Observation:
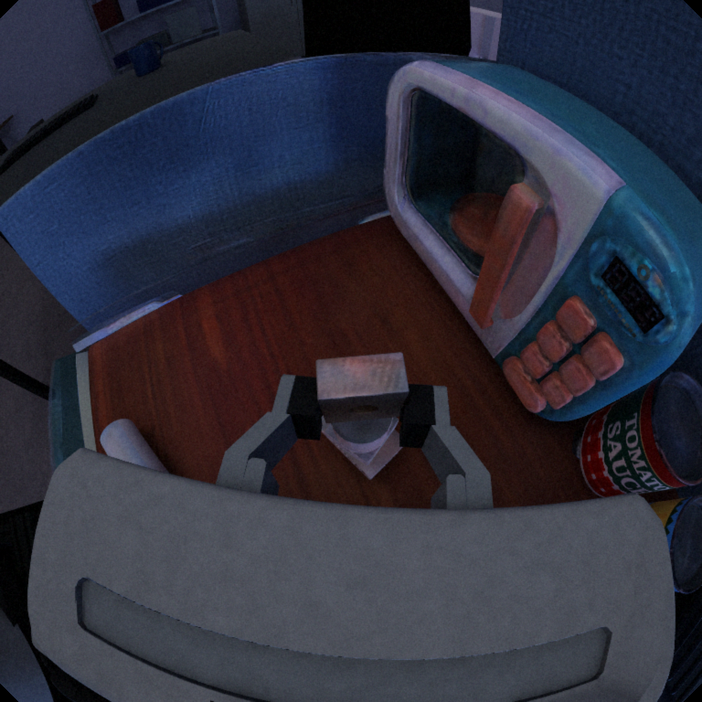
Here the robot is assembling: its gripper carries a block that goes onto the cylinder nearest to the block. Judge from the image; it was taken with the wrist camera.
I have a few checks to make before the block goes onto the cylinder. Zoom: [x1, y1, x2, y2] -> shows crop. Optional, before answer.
[300, 370, 410, 480]
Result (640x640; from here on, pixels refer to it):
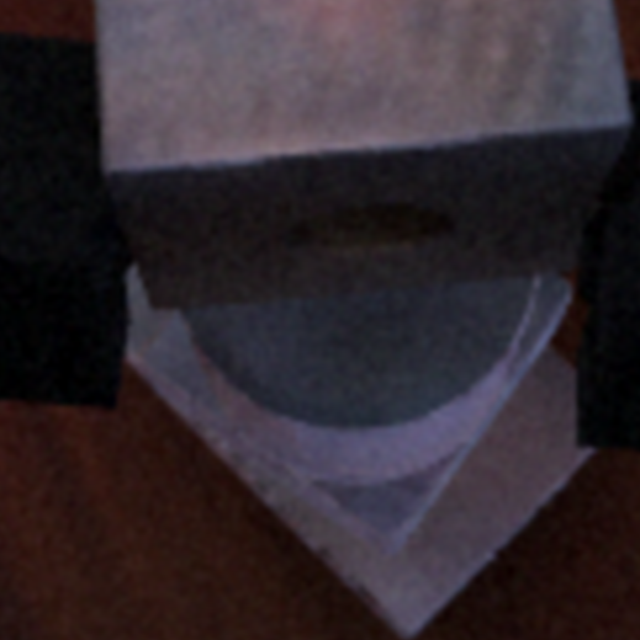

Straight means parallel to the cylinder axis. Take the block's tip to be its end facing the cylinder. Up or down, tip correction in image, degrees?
Up 2°

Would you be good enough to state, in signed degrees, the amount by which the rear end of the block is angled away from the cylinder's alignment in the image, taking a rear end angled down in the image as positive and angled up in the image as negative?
-2°

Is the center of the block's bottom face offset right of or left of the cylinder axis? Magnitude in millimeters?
0.0 mm

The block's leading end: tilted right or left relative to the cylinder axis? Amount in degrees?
1 degree left

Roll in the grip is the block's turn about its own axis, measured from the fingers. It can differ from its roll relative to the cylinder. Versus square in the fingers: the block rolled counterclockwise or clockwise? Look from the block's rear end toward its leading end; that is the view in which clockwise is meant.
Counterclockwise
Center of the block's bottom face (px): (354, 194)
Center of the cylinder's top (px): (355, 248)
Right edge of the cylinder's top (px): (542, 244)
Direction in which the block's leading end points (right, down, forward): [0.02, 0.46, 0.89]
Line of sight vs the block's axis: 18 degrees
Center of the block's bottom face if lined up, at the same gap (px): (353, 188)
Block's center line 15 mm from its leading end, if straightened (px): (353, 127)
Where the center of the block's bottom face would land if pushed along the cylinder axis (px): (355, 254)
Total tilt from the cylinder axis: 3 degrees
